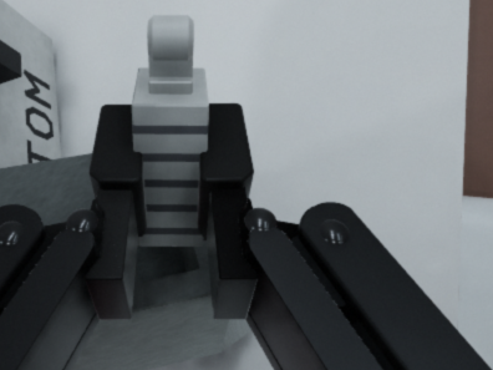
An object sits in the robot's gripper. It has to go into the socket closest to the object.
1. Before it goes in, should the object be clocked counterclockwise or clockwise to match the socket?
counterclockwise
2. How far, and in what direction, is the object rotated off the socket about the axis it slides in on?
13 degrees clockwise
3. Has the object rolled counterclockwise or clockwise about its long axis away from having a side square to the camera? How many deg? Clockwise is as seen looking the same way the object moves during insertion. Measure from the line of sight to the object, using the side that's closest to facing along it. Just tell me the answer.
1 degree clockwise
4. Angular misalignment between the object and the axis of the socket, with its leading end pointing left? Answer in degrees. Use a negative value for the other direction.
1
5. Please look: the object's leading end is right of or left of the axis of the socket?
right
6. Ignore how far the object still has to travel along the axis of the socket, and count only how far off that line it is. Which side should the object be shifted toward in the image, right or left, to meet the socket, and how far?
Left, 2.5 mm
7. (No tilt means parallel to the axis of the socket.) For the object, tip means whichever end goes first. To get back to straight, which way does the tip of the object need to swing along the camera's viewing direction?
Away from the camera
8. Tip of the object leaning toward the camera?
Yes
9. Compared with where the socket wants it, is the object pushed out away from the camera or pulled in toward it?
Pulled in
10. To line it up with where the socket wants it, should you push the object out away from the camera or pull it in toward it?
Push out
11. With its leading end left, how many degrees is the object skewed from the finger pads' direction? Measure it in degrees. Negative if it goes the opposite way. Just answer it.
1
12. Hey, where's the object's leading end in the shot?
(171, 210)
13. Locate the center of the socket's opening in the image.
(160, 233)
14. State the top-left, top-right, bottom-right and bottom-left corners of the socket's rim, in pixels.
(125, 202), (178, 192), (200, 269), (139, 281)
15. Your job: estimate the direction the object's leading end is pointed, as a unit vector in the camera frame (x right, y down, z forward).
[0.00, 0.83, 0.55]
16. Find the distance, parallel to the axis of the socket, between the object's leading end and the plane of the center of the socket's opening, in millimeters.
20.4 mm
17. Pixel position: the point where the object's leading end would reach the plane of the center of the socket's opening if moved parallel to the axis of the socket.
(171, 259)
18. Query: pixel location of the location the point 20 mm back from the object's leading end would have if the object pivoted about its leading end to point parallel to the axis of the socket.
(170, 143)
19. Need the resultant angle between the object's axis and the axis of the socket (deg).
14
